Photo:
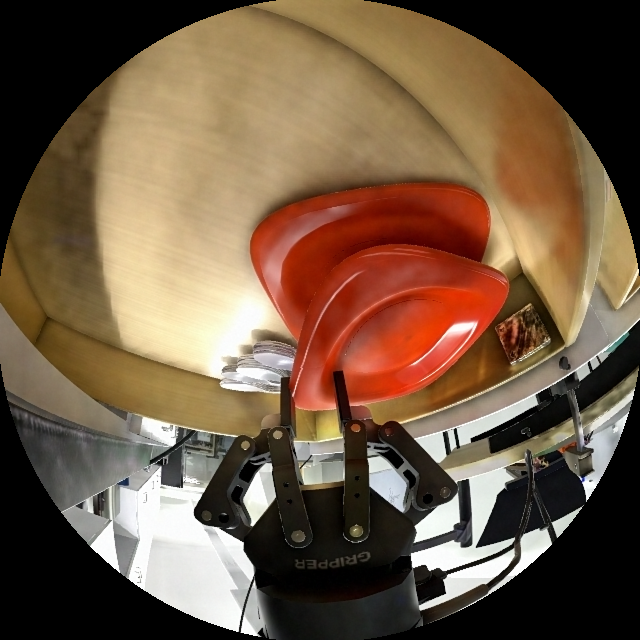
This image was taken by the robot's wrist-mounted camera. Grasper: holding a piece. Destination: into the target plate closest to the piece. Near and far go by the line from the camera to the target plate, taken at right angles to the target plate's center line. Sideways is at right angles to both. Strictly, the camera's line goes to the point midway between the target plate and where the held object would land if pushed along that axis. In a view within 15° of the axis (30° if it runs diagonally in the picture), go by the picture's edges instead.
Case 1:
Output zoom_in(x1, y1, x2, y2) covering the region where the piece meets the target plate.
zoom_in(200, 120, 530, 450)
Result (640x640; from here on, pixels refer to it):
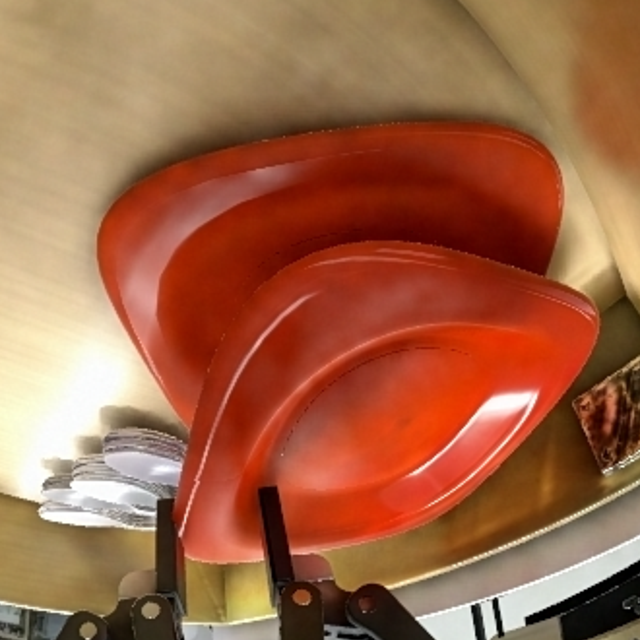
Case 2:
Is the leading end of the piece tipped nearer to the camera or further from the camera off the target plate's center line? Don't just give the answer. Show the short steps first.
If it were straight, the piece would be seen about 63° from end-on
It's seen about 61° from end-on
Its tail end leans 63 - 61 = 2° nearer to the camera, so its leading end points further from the camera
Answer: further
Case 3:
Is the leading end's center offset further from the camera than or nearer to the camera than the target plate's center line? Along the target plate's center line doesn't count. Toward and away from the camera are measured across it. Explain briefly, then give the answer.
Leading end at (385, 427), target plate at (354, 342)
Gap along the axis ≈ 28.1 mm
Pushed straight in, it lands at (368, 367)
Its miss has a component of 27.2 px further from the camera
Scale that way ≈ 1.57 px/mm
Offset = 27.2 / 1.57 = 17.3 mm
Answer: further
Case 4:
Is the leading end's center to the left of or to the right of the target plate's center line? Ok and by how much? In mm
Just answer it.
2.3 mm right
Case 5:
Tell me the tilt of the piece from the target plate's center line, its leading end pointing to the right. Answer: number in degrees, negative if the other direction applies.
-11
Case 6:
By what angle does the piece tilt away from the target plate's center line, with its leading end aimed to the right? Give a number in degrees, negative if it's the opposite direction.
-11
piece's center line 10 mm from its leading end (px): (396, 449)
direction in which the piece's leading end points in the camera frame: [-0.22, -0.72, 0.66]
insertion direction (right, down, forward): [-0.05, -0.81, 0.58]
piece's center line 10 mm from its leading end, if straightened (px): (391, 452)
